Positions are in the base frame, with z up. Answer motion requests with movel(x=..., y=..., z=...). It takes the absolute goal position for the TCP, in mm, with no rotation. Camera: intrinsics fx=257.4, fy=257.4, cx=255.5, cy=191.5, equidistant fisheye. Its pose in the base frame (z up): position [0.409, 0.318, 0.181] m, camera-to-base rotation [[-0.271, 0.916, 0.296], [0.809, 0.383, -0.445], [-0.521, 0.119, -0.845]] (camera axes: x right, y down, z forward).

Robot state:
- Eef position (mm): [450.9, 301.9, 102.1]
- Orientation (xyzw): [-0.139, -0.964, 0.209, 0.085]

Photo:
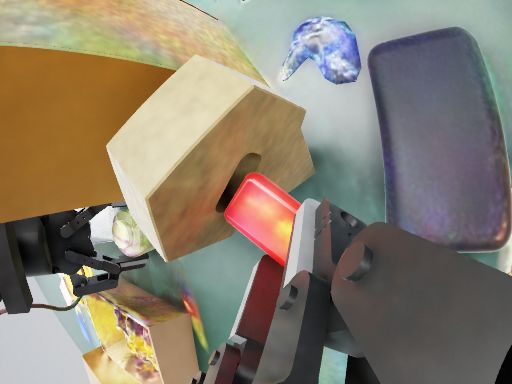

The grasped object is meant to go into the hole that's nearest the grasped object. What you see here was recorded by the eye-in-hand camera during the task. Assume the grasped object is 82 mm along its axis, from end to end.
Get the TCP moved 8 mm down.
movel(x=450.9, y=301.9, z=94.1)
